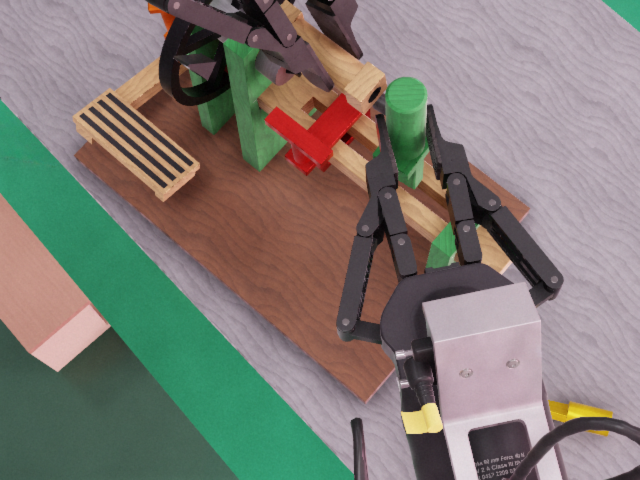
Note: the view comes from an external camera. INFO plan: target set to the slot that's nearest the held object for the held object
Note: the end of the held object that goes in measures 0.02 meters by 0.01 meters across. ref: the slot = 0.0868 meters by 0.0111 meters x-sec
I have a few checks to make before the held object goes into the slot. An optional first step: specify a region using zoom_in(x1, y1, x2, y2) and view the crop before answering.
zoom_in(290, 80, 500, 290)
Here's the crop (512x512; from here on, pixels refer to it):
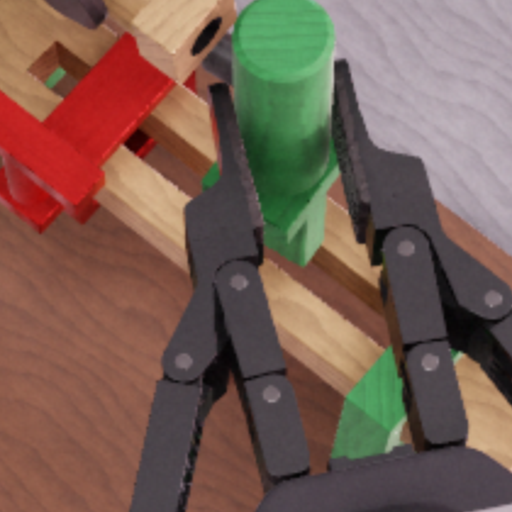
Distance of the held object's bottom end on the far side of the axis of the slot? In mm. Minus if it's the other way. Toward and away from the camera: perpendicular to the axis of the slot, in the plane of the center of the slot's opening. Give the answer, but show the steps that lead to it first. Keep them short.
Leading end at (280, 233), slot at (268, 232)
Gap along the axis ≈ 3.3 mm
Pushed straight in, it lands at (280, 238)
Its miss has a component of 6.1 px closer to the camera
Scale that way ≈ 3.77 px/mm
Offset = 6.1 / 3.77 = 1.6 mm
=> -1.6
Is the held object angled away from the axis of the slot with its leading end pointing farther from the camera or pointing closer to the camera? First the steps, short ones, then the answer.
If it were straight, the held object would be seen about 21° from end-on
It's seen about 25° from end-on
Its back end leans 25 - 21 = 4° farther from the camera, so its leading end points closer to the camera
=> closer
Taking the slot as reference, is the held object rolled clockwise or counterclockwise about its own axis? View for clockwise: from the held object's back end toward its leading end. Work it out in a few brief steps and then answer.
Across its leading end, its midline runs from (247, 213) to (314, 254)
Matched to the slot, that would run from (249, 210) to (312, 257)
So it's rolled about 6° counterclockwise
=> counterclockwise
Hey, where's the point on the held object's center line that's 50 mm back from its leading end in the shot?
(282, 143)
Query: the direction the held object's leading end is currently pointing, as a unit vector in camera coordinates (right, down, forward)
[0.06, 0.37, 0.93]
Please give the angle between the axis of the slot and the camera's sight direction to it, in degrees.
21°
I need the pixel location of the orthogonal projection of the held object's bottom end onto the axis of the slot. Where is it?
(268, 227)
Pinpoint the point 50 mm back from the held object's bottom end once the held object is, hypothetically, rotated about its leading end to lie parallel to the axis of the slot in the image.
(283, 157)
